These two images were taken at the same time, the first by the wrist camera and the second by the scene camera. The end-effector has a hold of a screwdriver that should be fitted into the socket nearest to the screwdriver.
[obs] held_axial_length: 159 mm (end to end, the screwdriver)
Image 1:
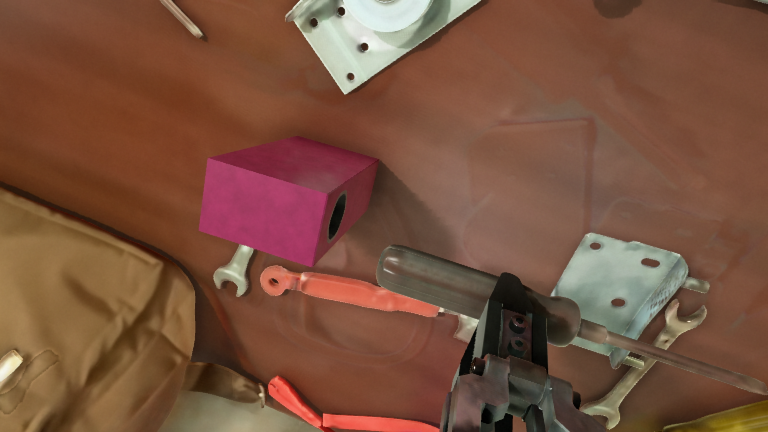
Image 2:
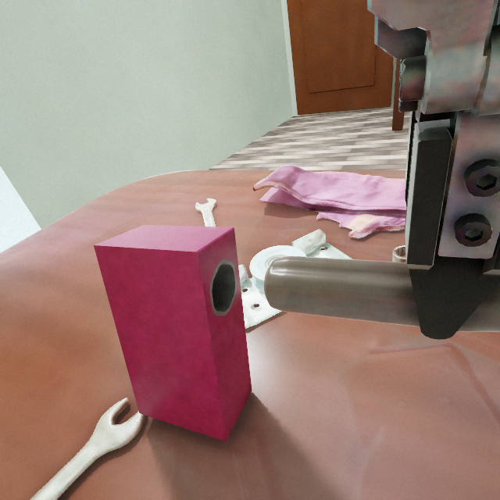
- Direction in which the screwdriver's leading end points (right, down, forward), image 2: [-0.92, -0.04, 0.40]
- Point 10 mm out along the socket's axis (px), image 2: (245, 290)
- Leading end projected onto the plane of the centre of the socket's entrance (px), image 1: (325, 245)
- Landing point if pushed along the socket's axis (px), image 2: (209, 276)
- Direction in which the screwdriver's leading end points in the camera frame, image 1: [-0.95, -0.29, 0.14]
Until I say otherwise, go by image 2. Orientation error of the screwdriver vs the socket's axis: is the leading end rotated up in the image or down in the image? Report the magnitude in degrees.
Down, 1°
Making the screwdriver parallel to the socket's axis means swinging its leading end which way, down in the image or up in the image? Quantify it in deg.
Up, 1°
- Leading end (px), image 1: (379, 262)
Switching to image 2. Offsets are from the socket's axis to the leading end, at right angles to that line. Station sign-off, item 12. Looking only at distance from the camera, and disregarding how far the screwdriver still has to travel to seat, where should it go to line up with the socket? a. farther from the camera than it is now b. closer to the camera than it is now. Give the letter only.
a
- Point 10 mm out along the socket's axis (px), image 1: (358, 222)
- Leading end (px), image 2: (268, 282)
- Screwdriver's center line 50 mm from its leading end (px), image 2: (422, 295)
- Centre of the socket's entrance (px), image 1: (337, 216)
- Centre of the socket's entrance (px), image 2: (224, 287)
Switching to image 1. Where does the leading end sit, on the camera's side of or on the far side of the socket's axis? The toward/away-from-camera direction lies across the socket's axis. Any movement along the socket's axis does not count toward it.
Camera's side
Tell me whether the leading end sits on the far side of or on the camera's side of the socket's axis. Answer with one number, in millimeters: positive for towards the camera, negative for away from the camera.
6
